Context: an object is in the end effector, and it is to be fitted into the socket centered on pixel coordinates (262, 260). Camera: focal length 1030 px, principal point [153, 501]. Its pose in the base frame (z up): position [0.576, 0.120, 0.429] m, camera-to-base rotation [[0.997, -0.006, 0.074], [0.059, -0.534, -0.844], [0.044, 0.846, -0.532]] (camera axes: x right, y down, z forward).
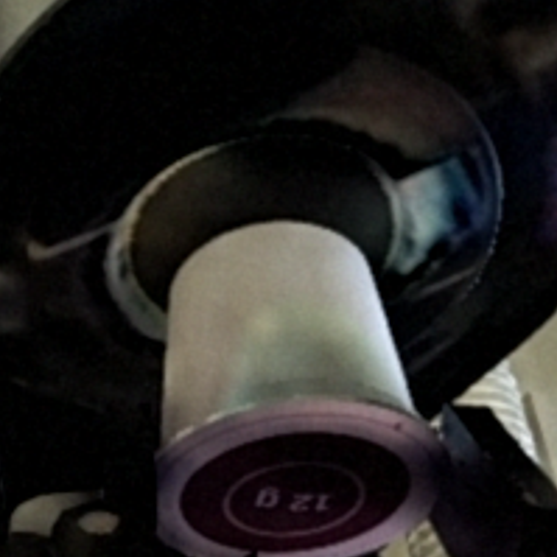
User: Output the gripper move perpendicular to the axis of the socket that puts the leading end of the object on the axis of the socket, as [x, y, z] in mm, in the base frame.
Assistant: [-1.8, 5.6, 0.0]
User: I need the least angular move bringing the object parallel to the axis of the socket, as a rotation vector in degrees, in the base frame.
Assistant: [-1, 1, 0]
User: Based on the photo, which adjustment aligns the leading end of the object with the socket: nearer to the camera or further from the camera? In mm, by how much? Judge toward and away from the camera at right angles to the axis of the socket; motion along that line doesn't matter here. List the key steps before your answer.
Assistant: Leading end at [269, 294], socket at [262, 260]
Gap along the axis ≈ 2.9 mm
Pushed straight in, it lands at [267, 282]
Its miss has a component of 22.5 px further from the camera
Scale that way ≈ 3.86 px/mm
Offset = 22.5 / 3.86 = 5.8 mm
=> nearer, 5.8 mm
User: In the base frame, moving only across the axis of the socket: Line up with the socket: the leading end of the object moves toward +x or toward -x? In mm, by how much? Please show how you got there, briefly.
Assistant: Move to the right ≈ -0.4 mm, along [0.97, 0.25, 0.00]
Move further from the camera ≈ -5.8 mm, along [0.25, -0.97, 0.00]
x: -0.4 × 0.97 + -5.8 × 0.25 = -1.8 mm
=> -x, 1.8 mm
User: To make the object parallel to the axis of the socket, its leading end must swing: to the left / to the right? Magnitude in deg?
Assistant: left, 1°
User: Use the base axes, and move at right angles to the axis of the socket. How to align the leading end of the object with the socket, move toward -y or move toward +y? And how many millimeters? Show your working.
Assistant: Move to the right ≈ -0.4 mm, along [0.97, 0.25, 0.00]
Move further from the camera ≈ -5.8 mm, along [0.25, -0.97, 0.00]
y: -0.4 × 0.25 + -5.8 × -0.97 = 5.5 mm
=> +y, 5.5 mm
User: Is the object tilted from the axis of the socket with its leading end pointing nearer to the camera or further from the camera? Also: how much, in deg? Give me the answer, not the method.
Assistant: 0°
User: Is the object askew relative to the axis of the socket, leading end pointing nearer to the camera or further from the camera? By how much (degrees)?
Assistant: 0°
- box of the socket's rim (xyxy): [112, 137, 413, 357]
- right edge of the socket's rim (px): [415, 234]
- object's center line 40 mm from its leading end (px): [291, 475]
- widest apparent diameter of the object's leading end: 202 px
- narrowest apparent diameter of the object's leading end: 137 px
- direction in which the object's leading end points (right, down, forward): [-0.03, -0.85, 0.52]
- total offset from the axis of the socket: 5.8 mm
